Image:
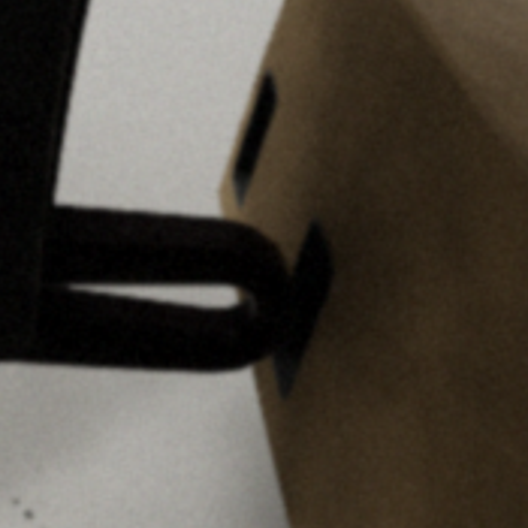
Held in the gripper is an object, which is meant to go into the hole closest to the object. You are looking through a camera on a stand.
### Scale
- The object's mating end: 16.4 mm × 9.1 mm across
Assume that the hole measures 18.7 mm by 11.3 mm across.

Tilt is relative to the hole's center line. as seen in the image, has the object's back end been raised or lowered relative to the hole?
it's been lowered.
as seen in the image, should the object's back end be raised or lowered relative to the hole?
it should be raised.
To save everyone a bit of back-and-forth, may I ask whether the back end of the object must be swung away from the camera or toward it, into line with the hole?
Toward
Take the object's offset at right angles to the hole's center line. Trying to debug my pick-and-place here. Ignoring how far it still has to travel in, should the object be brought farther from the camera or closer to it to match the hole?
Farther
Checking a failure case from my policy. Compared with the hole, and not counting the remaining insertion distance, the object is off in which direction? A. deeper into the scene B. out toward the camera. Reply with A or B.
B
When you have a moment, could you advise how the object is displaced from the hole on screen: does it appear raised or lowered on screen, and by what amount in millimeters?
Raised, 0.8 mm
